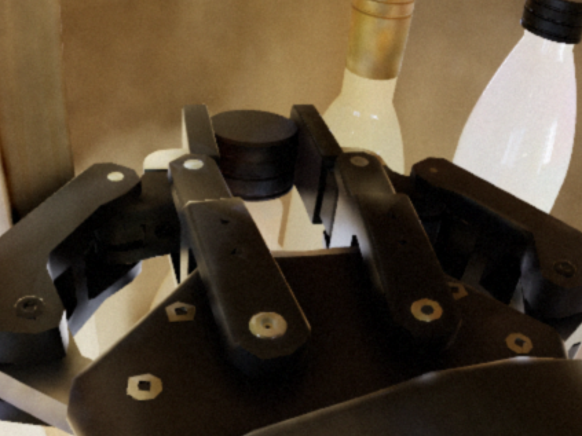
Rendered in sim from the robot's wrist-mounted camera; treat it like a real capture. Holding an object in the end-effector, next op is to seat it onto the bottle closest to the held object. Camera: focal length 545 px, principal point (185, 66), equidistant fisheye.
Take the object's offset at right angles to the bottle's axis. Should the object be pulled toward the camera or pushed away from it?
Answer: pulled
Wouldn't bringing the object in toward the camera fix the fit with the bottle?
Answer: Yes
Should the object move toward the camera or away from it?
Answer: toward
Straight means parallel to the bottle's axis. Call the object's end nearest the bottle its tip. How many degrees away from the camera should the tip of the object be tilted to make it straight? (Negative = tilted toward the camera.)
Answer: 10°
